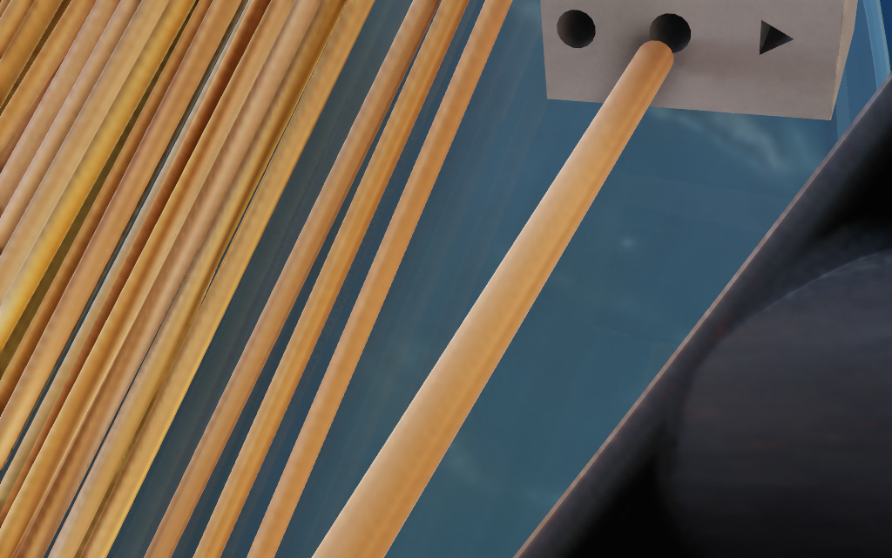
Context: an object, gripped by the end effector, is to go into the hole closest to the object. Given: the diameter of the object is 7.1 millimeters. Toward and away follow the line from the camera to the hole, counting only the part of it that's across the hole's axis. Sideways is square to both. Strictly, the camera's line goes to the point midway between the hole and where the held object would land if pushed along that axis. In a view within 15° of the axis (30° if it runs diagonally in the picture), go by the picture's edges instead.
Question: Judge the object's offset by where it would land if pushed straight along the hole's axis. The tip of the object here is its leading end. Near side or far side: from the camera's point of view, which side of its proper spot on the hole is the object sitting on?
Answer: Far side
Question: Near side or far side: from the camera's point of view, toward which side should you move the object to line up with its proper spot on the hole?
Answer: Near side
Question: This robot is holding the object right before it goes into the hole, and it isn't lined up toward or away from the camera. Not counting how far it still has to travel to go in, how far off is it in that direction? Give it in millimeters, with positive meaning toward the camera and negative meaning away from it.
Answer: -4 mm
